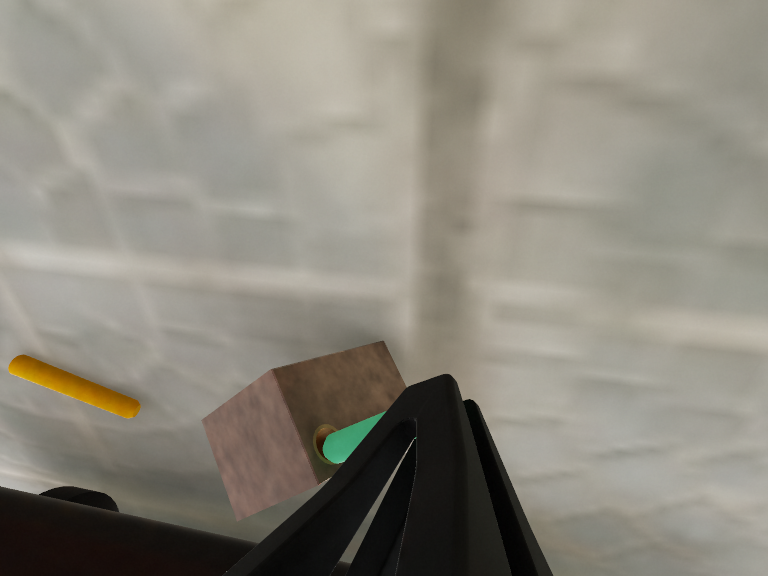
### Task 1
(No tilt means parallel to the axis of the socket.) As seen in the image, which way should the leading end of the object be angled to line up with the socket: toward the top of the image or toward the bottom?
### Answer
bottom
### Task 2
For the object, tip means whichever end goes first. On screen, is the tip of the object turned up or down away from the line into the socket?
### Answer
up
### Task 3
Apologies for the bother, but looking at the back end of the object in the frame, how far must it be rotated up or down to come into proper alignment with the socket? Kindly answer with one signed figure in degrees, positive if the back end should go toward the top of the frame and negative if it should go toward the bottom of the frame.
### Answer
+4.6°
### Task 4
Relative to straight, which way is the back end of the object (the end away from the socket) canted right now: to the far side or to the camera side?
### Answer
Far side
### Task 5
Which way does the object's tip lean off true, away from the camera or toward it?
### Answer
Toward
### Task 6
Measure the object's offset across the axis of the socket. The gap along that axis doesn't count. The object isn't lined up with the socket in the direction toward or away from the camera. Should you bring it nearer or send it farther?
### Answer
Farther
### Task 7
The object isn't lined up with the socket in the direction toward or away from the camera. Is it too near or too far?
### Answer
Too near
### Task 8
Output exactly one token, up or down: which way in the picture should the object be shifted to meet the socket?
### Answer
up
